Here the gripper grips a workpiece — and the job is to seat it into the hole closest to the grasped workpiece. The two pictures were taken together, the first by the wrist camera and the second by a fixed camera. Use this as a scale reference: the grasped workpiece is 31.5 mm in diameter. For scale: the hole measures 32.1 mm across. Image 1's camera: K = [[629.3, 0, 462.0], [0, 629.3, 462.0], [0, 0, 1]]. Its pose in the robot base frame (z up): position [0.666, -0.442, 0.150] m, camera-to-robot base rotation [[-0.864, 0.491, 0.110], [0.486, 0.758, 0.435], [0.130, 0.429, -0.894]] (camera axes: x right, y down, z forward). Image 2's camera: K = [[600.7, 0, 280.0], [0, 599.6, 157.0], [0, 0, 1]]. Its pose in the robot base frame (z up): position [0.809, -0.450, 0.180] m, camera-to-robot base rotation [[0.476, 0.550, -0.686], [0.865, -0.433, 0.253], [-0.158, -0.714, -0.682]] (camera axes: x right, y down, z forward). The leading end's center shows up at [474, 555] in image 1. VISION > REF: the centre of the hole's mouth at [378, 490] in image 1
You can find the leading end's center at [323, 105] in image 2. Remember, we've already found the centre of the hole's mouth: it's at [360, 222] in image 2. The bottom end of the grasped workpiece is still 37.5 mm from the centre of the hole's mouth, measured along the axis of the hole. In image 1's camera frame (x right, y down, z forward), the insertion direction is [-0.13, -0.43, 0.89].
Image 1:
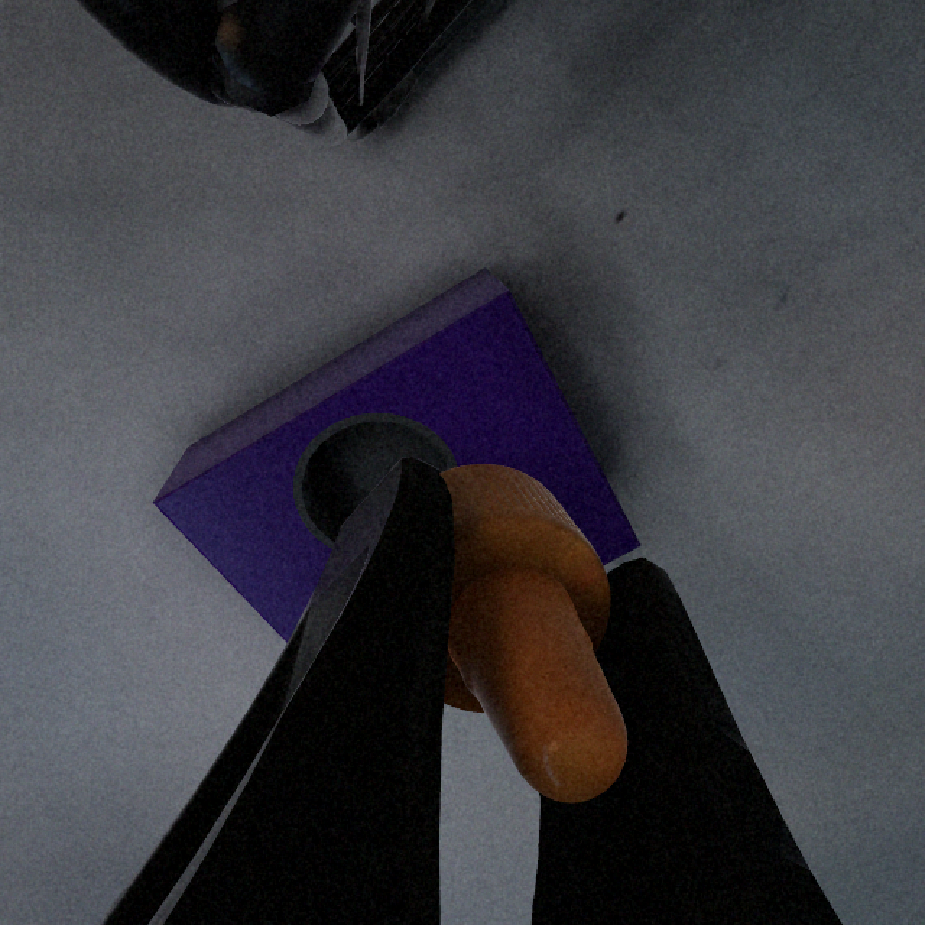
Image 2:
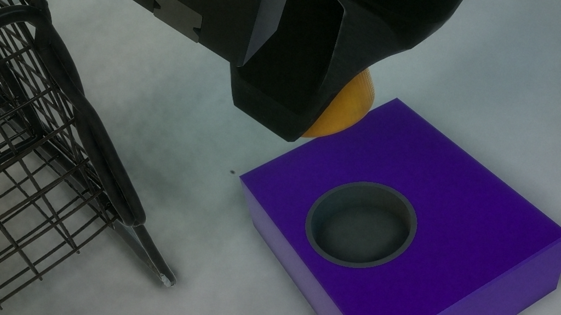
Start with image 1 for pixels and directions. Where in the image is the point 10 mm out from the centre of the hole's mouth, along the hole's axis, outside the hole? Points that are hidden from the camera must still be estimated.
[379, 513]

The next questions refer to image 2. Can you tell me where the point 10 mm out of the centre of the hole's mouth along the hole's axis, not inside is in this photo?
[358, 201]

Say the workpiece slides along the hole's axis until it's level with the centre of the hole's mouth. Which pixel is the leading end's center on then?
[335, 189]

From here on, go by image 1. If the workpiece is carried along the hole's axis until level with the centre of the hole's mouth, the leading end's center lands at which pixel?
[448, 456]

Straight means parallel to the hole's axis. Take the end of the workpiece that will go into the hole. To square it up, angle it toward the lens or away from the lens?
Toward the lens

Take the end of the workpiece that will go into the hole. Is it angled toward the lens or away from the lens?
Away from the lens

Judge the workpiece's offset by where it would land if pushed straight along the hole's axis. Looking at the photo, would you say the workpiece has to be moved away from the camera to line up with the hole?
Yes

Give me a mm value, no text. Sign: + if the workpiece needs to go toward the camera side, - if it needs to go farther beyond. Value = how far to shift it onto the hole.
-5.8

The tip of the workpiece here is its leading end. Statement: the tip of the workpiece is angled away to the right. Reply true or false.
false

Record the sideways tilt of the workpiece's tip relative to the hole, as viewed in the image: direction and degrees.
Left, 5°

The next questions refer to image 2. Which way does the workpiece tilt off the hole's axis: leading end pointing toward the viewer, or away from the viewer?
Toward

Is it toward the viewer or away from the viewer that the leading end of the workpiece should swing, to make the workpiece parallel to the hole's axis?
Away
